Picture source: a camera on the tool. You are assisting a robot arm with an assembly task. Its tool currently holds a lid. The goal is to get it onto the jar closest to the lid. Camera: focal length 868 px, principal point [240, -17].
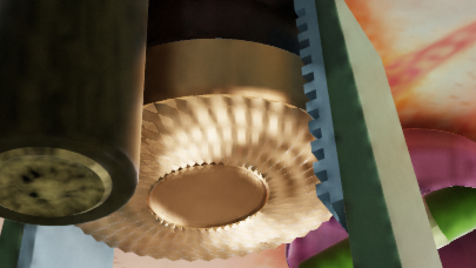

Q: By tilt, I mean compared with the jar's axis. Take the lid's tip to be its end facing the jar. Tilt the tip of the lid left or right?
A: Right
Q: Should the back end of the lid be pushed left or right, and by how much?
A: Left, 2.6°
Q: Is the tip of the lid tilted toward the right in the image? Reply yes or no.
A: no
